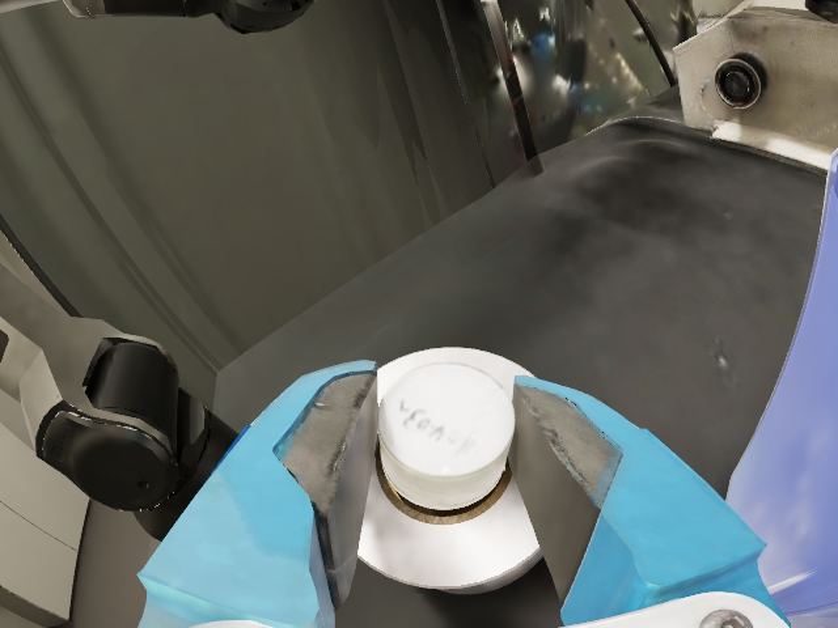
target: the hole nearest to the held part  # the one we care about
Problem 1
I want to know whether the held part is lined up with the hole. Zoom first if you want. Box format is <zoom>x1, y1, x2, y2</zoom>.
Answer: <zoom>360, 360, 560, 560</zoom>
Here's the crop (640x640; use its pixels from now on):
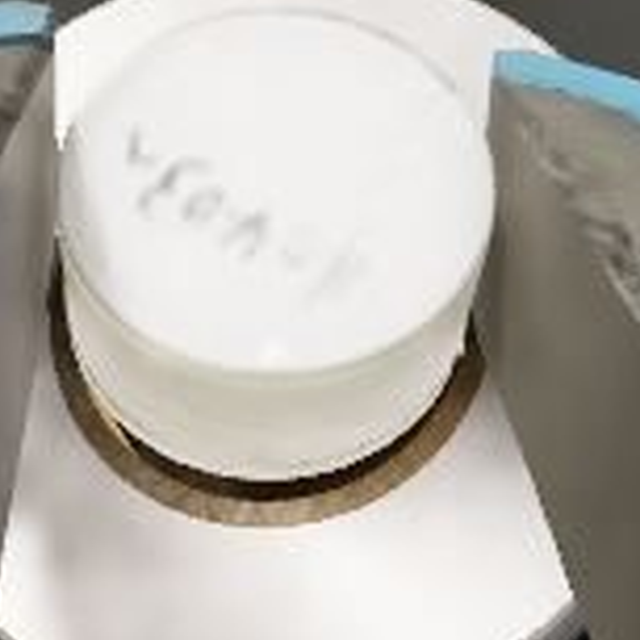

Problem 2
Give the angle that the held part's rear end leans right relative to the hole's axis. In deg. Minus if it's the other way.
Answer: +9

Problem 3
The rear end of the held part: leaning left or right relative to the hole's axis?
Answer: Right

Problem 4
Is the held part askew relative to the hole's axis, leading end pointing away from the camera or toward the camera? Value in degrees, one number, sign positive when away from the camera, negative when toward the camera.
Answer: -7

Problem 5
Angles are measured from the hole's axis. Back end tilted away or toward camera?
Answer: away

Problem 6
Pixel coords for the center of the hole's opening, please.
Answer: (269,309)

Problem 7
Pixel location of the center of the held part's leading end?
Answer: (267,293)

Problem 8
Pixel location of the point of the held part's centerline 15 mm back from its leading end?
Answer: (272,219)

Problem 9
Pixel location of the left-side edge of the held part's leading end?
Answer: (69,332)

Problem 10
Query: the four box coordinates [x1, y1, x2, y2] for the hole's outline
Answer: [77, 133, 467, 501]

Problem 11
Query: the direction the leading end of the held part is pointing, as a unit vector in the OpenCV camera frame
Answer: [0.02, 0.73, 0.68]

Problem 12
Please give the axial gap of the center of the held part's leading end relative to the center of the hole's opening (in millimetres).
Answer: 4.9

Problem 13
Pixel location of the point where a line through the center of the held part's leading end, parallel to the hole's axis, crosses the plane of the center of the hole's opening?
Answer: (271,307)
